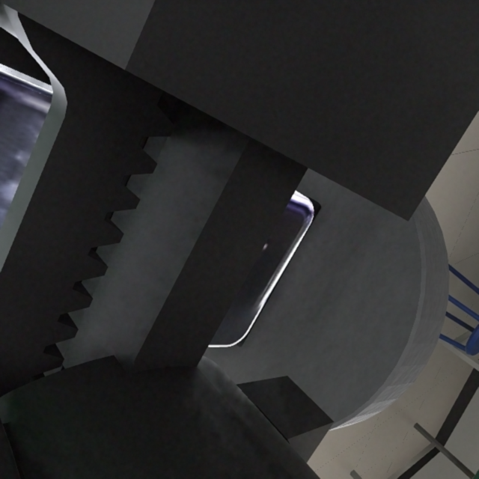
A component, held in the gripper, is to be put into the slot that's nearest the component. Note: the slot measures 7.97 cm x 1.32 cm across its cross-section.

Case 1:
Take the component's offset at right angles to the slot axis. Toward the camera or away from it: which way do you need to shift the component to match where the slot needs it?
Away
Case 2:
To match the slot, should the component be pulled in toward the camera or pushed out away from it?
Pushed out
